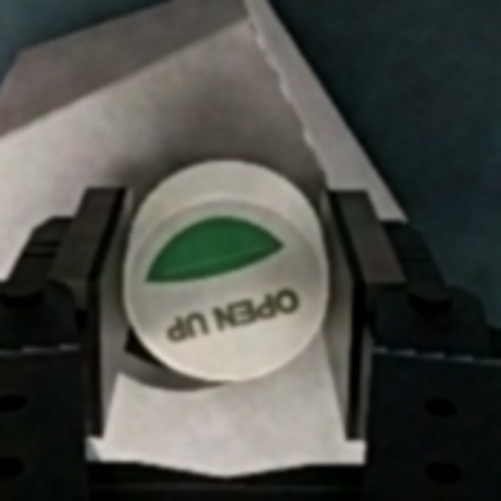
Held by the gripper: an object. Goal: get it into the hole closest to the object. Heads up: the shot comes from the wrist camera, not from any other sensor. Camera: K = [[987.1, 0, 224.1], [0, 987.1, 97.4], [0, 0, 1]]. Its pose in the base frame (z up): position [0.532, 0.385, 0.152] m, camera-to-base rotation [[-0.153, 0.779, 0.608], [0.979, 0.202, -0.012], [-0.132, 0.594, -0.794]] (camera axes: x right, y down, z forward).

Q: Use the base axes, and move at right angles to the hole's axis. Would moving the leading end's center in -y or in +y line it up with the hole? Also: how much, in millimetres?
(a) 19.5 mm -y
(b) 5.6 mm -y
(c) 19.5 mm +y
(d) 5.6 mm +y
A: b
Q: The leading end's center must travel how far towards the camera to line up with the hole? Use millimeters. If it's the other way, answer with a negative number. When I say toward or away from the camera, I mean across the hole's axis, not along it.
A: -7.8
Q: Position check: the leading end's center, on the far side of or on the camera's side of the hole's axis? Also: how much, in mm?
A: 7.8 mm to the camera's side
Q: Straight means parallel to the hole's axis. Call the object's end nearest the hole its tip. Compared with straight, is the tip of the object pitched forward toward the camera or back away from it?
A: The tip is pitched forward toward the camera.
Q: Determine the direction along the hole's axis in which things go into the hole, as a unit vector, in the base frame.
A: [0.45, -0.06, -0.89]
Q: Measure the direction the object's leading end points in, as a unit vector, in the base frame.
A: [0.38, -0.06, -0.92]
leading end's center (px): (226, 252)
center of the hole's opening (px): (182, 289)
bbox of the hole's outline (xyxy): [71, 182, 292, 391]
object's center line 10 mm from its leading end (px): (226, 279)
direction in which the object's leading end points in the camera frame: [0.00, -0.26, 0.96]
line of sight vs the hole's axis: 22°
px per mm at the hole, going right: 6.0
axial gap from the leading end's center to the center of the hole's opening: 3.1 mm
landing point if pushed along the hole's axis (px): (225, 246)
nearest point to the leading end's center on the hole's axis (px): (181, 296)
